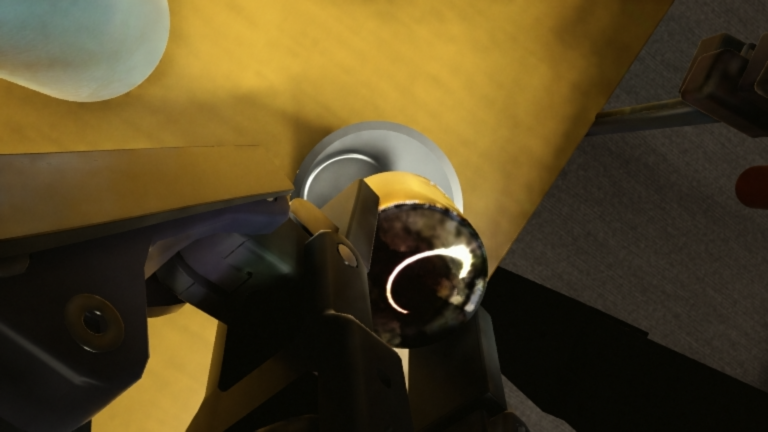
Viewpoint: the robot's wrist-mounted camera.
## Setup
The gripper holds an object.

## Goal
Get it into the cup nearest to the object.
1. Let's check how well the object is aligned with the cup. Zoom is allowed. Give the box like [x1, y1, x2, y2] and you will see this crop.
[170, 0, 520, 350]
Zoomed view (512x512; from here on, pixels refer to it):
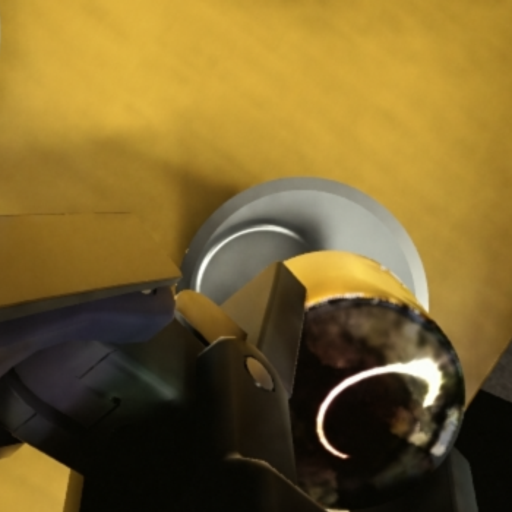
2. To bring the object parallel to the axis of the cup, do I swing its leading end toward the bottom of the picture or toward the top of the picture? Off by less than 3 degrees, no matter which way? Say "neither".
down
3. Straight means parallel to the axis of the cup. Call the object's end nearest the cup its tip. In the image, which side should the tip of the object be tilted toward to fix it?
Left
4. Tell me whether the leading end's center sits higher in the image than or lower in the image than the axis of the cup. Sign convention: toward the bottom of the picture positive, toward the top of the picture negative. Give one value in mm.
6.0
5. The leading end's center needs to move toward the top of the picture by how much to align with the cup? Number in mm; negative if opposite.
6.0
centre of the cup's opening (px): x=303, y=305
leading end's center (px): x=326, y=345
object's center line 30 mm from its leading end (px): x=352, y=412
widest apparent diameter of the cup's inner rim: 229 px
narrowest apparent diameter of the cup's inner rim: 225 px
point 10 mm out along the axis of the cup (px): x=311, y=308
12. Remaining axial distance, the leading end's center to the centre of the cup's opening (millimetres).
Can't tell exactly when looking along the axis: about 29 to 50 mm. A look from the side would help.
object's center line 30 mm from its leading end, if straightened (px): x=360, y=363
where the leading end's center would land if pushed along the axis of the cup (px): x=299, y=332
